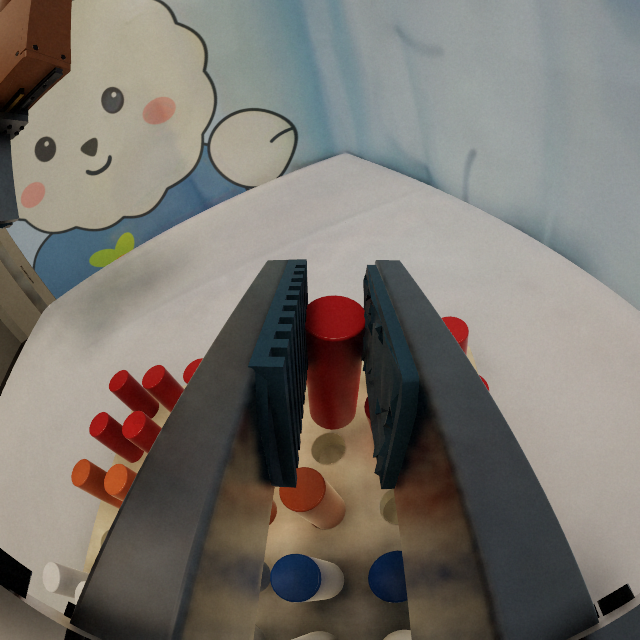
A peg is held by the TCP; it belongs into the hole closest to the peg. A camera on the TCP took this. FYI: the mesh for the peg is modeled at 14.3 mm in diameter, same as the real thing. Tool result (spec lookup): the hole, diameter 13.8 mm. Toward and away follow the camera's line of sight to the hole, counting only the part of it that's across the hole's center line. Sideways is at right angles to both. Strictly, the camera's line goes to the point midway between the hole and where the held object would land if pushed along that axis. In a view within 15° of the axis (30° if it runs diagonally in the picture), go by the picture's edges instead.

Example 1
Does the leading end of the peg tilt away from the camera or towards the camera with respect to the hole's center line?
away
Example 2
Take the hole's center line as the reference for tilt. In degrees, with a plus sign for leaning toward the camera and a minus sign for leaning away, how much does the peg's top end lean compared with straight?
+7°
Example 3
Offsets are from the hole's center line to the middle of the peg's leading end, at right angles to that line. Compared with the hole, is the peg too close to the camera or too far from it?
Too close
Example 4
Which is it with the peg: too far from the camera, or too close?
Too close to the camera, 6 mm.
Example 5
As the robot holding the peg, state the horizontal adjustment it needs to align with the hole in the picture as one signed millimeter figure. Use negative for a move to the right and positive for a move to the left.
+8 mm
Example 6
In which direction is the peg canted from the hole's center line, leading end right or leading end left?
left
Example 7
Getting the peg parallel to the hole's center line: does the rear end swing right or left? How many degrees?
left, 13°
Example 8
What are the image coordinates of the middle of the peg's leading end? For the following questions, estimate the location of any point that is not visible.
[332, 410]
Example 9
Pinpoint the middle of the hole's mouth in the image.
[328, 448]
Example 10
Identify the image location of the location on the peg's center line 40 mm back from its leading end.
[334, 316]
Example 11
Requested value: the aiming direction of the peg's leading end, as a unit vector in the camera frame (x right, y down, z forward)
[0.02, 0.72, 0.69]
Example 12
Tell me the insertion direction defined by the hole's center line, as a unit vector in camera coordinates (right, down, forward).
[0.27, 0.70, 0.66]
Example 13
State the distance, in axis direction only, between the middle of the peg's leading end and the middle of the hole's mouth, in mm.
32 mm
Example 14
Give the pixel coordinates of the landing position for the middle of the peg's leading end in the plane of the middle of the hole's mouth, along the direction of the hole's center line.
[352, 449]
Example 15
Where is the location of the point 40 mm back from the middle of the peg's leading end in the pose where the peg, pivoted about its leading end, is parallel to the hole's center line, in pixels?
[289, 319]
